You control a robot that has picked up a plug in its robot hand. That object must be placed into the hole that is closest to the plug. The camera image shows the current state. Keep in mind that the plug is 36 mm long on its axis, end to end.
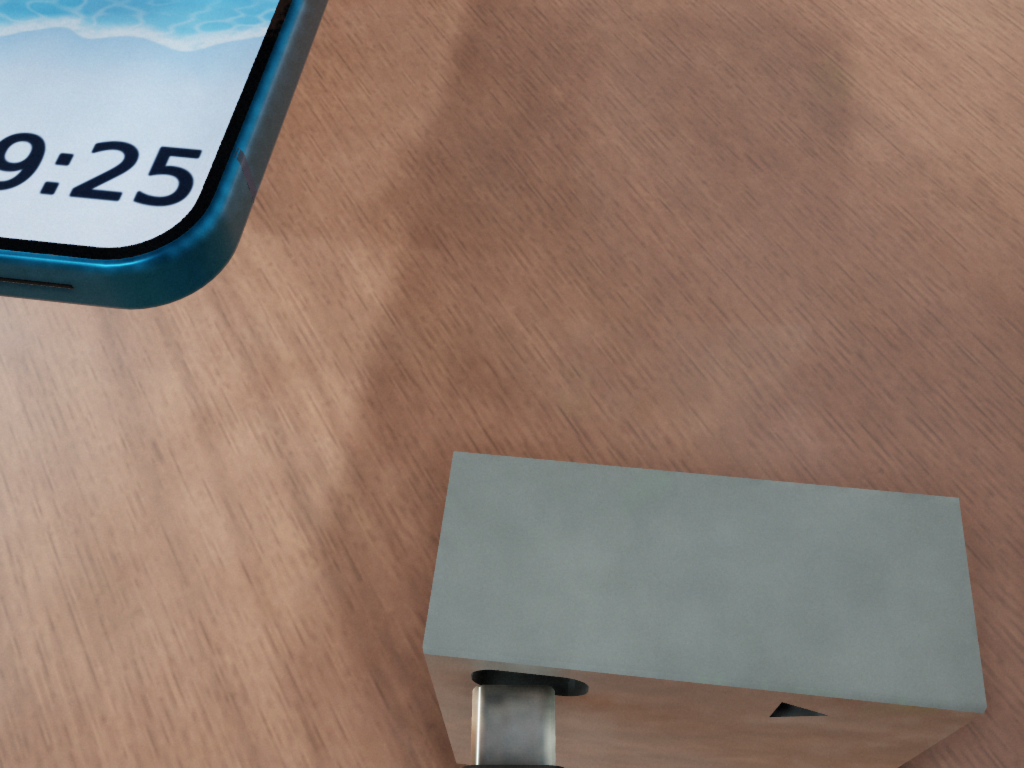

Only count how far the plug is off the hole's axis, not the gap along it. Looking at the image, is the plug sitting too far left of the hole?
Yes
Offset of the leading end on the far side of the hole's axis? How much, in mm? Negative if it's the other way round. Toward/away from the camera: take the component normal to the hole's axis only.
0.0
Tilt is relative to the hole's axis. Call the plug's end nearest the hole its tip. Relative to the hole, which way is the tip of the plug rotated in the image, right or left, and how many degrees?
Left, 6 degrees
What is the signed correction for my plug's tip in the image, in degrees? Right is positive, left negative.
6°
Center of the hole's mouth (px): [529, 683]
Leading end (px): [513, 687]
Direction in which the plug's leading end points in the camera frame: [0.01, -0.85, 0.53]
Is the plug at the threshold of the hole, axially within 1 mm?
Yes
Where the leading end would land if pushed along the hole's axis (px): [514, 681]
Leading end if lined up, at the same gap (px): [529, 689]
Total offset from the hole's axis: 1.6 mm
